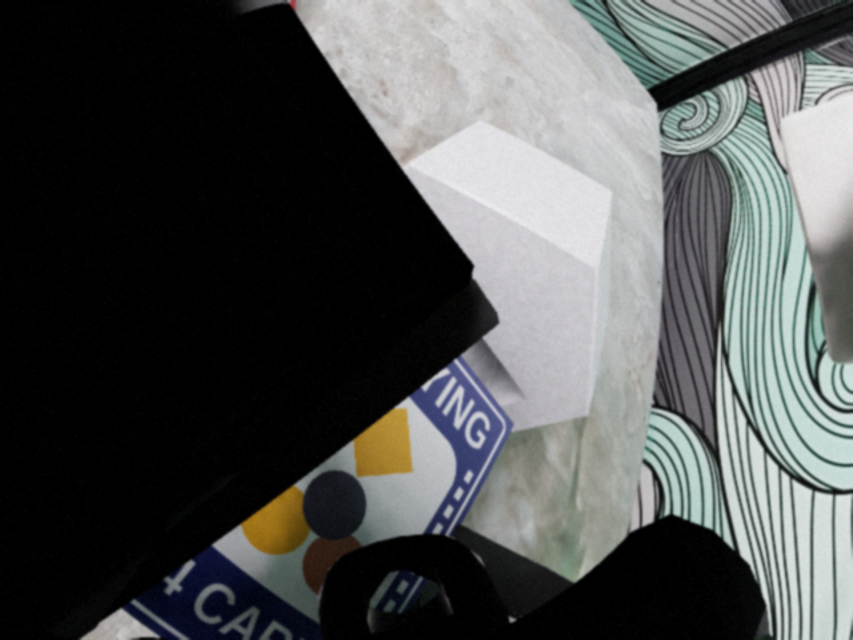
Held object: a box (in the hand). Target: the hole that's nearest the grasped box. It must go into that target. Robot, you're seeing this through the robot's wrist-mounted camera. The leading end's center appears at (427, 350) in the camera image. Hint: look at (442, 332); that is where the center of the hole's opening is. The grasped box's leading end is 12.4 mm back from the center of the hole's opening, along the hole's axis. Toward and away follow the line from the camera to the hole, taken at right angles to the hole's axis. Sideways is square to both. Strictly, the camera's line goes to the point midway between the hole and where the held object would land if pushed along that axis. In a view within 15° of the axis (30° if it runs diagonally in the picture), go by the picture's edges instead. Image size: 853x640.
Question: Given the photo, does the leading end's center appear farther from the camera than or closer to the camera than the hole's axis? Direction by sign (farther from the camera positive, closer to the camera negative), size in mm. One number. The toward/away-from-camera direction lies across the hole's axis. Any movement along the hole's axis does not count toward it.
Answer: -3.8
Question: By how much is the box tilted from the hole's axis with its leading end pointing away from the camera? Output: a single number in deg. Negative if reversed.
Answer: -5
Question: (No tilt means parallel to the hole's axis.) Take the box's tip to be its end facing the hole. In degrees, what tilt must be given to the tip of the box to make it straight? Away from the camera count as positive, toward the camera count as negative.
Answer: +5°
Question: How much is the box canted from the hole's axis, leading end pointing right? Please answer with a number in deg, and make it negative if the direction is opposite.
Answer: +3
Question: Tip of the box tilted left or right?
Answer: Right
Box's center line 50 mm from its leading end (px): (311, 503)
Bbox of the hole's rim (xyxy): [353, 229, 528, 412]
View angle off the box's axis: 54°
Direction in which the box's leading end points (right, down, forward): [0.49, -0.60, 0.63]
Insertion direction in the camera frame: [0.42, -0.57, 0.70]
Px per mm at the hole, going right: 3.4
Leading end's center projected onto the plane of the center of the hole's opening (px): (446, 323)
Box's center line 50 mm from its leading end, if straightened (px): (322, 504)
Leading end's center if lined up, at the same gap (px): (424, 359)
